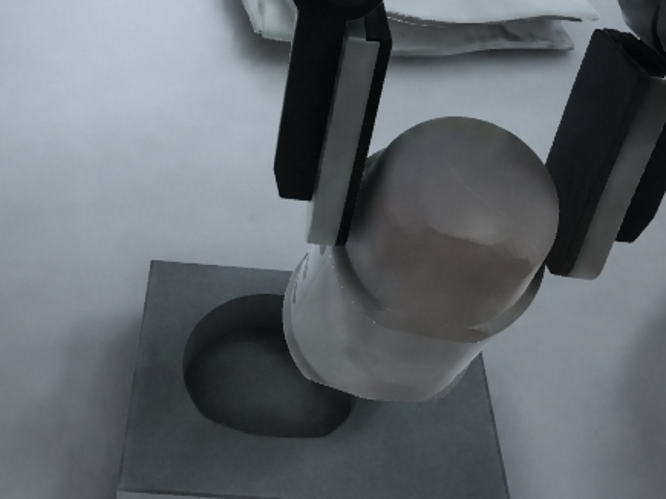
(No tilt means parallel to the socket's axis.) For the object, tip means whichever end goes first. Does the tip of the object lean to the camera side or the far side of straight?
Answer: It leans to the far side, by 19.7°.
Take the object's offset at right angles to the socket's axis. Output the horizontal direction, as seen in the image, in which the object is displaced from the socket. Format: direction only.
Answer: right
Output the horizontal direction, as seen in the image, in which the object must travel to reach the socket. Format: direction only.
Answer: left
